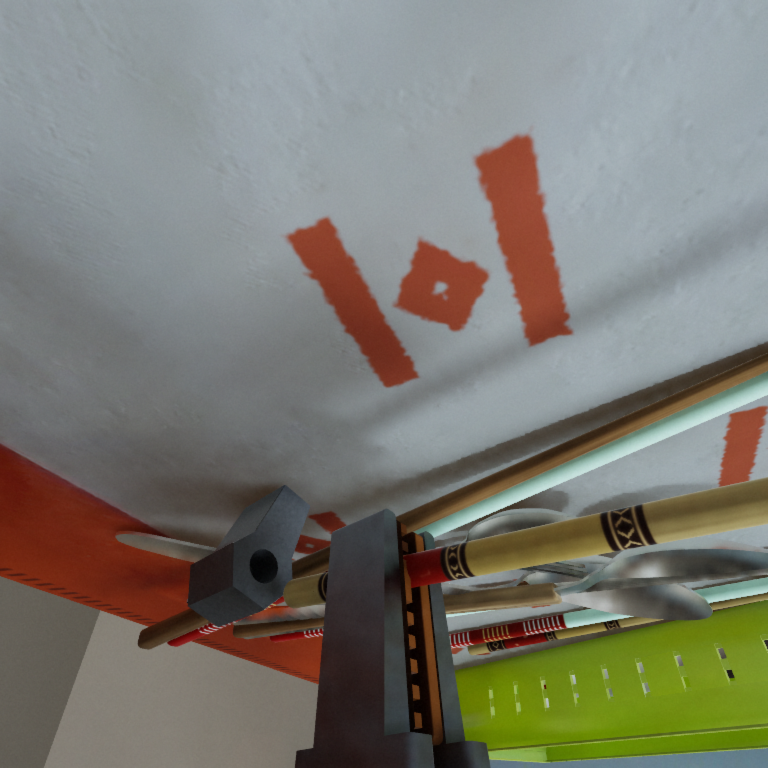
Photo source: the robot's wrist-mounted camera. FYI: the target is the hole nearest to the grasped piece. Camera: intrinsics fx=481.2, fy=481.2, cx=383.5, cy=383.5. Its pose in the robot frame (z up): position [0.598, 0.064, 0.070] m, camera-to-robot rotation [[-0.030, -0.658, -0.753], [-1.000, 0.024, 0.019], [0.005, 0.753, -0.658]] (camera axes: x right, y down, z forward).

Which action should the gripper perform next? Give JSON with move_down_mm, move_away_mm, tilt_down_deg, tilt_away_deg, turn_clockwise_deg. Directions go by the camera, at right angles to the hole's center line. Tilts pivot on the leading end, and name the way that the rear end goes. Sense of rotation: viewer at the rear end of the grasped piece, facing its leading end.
{"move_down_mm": -8.9, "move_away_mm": -2.0, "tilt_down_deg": -7, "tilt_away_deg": -3, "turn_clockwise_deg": 0}
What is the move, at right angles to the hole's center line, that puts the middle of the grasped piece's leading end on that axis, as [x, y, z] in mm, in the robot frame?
[4.7, 4.3, -6.5]
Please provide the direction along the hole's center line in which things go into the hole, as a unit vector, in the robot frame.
[-0.68, 0.73, 0.00]
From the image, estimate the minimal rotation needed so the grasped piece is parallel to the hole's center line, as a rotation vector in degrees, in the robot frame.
[3, 3, 6]
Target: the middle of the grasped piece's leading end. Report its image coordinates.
x=291, y=594
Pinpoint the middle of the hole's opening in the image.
x=264, y=566
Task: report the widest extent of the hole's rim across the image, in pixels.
34 px
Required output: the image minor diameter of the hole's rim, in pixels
28 px
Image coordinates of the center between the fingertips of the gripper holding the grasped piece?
x=383, y=536
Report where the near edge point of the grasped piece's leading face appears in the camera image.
x=281, y=599
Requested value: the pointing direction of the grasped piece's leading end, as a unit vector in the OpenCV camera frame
[-0.78, 0.36, 0.52]
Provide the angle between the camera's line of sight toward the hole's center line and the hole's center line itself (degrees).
37 deg
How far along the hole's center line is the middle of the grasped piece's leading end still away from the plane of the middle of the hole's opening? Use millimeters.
5 mm
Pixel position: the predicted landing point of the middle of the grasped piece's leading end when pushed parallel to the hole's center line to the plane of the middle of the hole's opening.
x=280, y=598
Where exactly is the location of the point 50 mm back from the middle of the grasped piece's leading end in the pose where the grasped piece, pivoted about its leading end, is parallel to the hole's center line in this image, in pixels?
x=450, y=533
